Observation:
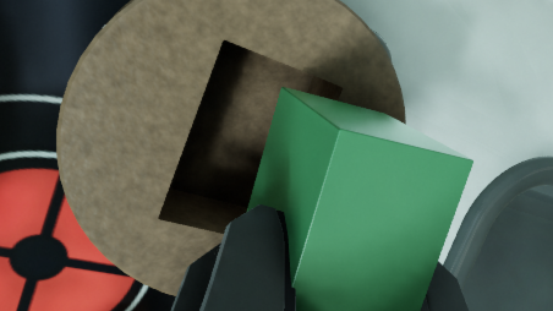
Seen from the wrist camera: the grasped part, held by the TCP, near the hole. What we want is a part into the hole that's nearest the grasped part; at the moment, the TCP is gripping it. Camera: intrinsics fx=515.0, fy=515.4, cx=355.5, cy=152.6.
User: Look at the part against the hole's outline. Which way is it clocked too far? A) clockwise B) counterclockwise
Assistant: B
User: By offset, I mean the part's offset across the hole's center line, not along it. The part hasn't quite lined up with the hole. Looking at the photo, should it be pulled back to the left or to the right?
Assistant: It should be pulled back to the left.
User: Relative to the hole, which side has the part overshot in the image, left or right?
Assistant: Right
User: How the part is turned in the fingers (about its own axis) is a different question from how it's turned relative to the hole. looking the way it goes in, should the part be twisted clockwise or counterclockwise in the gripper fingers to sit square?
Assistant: clockwise
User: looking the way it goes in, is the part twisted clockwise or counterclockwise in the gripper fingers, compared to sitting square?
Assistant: counterclockwise
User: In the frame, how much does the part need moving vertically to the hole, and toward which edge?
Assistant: 7.8 mm, toward the top edge
